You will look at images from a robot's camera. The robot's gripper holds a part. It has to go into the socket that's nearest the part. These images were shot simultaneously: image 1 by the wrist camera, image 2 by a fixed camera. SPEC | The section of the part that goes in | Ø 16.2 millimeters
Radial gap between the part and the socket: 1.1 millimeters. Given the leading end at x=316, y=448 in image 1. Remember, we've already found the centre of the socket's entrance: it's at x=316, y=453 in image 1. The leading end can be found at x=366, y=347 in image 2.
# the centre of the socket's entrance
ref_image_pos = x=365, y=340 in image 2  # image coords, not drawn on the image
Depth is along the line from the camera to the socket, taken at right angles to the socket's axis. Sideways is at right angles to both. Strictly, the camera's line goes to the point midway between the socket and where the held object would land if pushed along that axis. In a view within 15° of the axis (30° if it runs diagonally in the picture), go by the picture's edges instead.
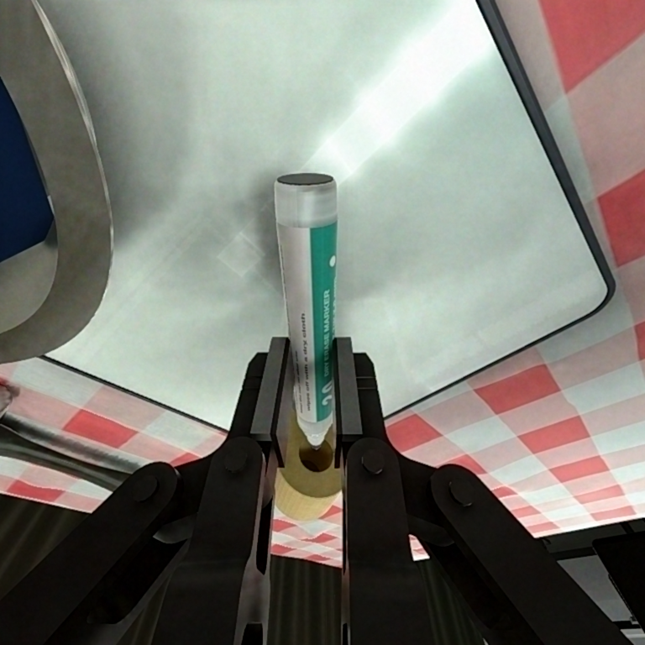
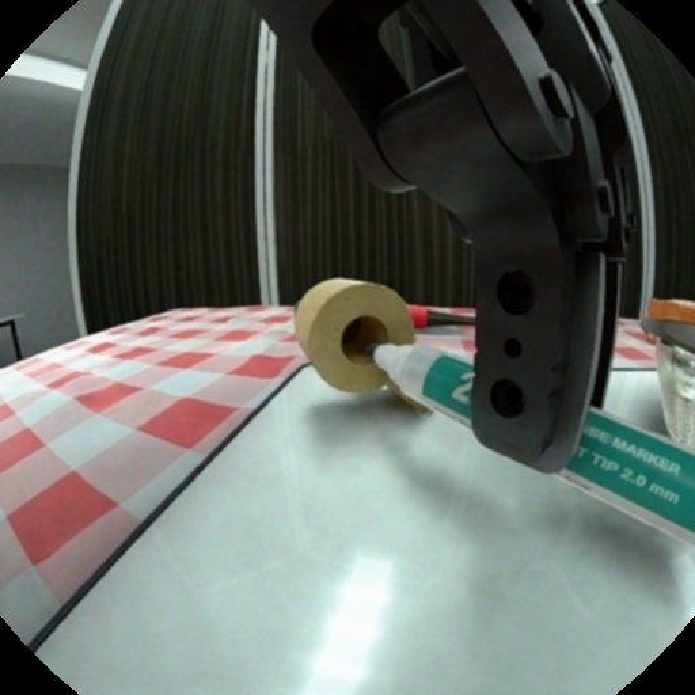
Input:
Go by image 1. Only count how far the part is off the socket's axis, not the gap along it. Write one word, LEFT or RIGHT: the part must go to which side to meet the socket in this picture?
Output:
RIGHT
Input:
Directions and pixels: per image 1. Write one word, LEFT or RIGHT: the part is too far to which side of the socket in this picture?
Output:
LEFT
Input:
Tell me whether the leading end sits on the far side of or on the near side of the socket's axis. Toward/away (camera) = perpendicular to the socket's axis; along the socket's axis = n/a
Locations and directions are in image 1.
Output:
Far side
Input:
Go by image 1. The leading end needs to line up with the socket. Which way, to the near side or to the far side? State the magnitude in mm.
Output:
Near side, 2.1 mm
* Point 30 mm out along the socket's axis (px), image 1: x=331, y=422
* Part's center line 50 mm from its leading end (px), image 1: x=313, y=385
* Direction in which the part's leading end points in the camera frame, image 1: [0.01, 0.80, 0.61]
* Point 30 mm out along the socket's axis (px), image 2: x=405, y=366
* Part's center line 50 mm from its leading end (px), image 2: x=483, y=400
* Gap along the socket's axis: 0.6 mm
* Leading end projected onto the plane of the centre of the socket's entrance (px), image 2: x=365, y=347
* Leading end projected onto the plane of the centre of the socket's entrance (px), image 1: x=316, y=448
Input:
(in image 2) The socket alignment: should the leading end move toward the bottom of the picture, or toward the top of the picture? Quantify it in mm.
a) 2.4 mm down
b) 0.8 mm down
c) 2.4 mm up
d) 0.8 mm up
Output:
c
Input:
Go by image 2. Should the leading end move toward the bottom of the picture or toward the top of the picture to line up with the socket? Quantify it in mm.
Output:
Up, 2.4 mm
